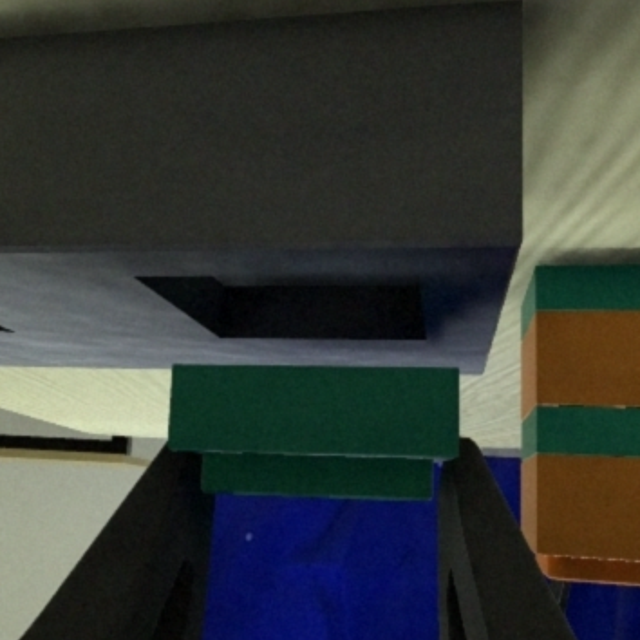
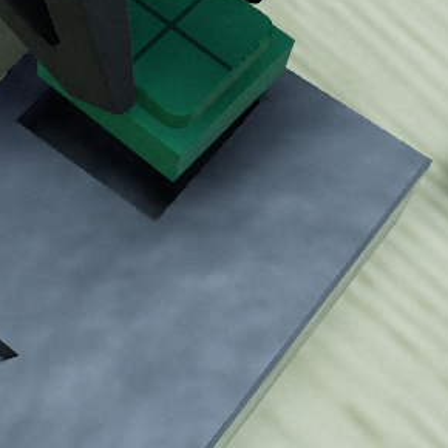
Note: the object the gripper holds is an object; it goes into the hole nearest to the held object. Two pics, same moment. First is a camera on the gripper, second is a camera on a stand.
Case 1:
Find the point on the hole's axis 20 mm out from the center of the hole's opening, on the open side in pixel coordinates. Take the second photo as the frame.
(145, 48)
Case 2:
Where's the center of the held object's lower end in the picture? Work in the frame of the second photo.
(161, 72)
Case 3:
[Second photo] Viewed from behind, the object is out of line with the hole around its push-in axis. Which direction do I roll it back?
Counterclockwise
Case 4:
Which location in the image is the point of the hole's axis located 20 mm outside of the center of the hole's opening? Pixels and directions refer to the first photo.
(290, 465)
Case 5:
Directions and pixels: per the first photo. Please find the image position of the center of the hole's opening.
(299, 312)
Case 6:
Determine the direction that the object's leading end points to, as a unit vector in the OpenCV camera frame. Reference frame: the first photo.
[0.03, -0.99, 0.15]
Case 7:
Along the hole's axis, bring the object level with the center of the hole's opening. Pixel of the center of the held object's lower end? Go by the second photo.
(157, 100)
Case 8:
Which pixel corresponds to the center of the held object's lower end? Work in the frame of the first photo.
(328, 383)
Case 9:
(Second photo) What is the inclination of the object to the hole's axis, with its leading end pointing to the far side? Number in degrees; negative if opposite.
0
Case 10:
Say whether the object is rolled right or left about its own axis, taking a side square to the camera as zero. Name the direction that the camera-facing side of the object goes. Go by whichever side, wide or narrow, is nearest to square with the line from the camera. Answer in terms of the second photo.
Left
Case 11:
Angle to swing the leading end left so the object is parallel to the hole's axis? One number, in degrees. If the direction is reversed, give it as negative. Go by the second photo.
-2
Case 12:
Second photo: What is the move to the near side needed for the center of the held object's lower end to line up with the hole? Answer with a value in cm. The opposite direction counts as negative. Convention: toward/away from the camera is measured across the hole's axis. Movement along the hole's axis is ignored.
0.29
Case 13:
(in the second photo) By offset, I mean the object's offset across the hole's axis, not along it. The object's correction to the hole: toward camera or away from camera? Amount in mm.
Toward camera, 2.9 mm.
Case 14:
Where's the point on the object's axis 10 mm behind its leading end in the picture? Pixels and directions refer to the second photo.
(167, 40)
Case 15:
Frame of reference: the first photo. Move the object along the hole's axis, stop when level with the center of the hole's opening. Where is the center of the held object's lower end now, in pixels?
(331, 315)
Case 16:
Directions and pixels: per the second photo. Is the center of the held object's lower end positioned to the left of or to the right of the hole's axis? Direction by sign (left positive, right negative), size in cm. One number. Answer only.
-0.33
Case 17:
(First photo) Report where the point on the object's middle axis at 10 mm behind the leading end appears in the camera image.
(326, 460)
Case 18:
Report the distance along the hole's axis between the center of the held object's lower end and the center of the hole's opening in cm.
0.92 cm
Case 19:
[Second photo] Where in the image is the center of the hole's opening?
(138, 111)
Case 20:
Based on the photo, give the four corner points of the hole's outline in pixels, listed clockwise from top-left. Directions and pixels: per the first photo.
(132, 276), (418, 274), (426, 340), (219, 338)
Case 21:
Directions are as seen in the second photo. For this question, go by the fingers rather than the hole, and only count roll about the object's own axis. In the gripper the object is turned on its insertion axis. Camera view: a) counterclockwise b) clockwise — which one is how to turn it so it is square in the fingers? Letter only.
b
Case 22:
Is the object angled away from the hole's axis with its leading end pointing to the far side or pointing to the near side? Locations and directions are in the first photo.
Near side
